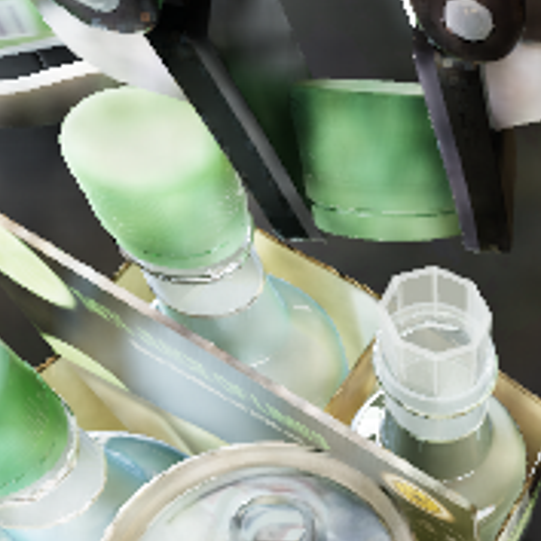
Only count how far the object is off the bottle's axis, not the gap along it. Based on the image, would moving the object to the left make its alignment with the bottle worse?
Yes
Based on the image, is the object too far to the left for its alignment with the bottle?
Yes
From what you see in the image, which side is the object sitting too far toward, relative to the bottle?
The left
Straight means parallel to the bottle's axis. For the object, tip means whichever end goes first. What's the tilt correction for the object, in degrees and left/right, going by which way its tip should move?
4° left
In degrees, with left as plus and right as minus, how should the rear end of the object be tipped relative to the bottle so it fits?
-4°
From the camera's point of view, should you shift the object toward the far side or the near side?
The near side
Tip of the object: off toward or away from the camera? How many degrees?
Toward, 38°
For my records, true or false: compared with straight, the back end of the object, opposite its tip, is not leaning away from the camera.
False
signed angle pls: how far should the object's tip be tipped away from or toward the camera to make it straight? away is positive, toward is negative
+38°
